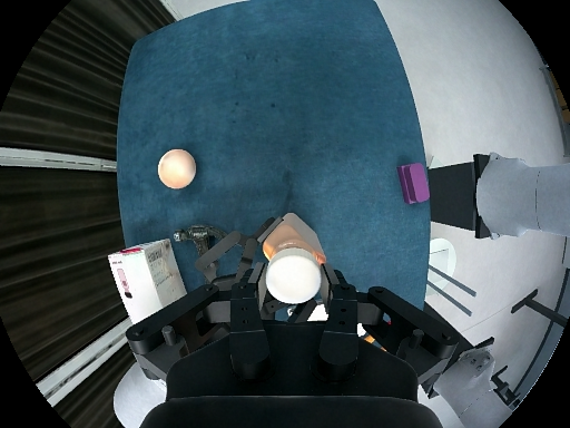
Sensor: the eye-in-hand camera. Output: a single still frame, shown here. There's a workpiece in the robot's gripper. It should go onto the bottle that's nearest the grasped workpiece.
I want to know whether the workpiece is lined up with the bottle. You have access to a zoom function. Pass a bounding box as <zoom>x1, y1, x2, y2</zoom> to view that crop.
<zoom>220, 210, 340, 330</zoom>
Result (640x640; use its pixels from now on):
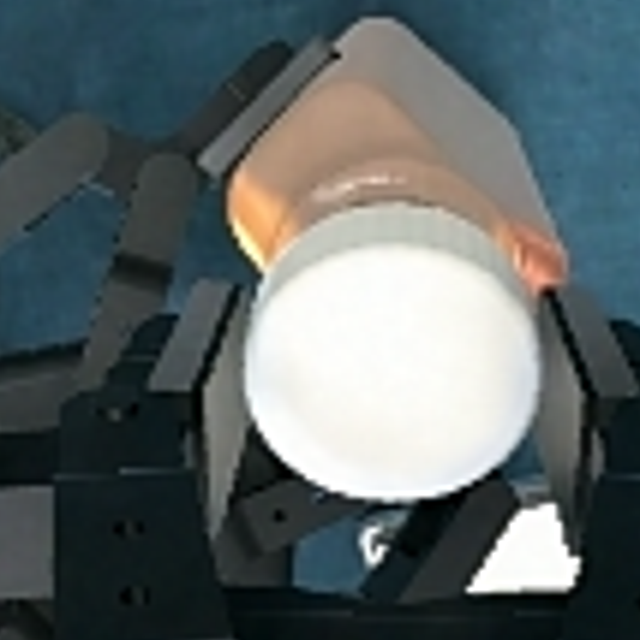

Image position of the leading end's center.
(393, 331)

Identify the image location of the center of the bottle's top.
(393, 305)

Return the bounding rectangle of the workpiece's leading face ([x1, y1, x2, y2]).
[251, 201, 533, 445]

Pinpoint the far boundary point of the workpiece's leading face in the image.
(383, 445)

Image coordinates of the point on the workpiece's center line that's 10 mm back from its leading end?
(393, 366)

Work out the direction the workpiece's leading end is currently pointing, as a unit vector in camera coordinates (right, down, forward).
[0.04, -0.23, 0.97]

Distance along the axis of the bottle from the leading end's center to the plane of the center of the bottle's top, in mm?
Unclear at this size: probably 4 to 22 mm. A closer look would help.

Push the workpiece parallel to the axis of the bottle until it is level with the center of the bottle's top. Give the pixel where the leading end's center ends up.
(395, 306)

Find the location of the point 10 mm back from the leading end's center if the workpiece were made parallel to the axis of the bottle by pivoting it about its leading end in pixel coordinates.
(391, 357)

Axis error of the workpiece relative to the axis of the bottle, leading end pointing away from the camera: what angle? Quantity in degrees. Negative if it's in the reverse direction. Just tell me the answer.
-8

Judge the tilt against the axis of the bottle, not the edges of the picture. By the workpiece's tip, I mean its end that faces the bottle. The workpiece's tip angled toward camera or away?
toward

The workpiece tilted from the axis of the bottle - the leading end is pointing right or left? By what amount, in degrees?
2° left
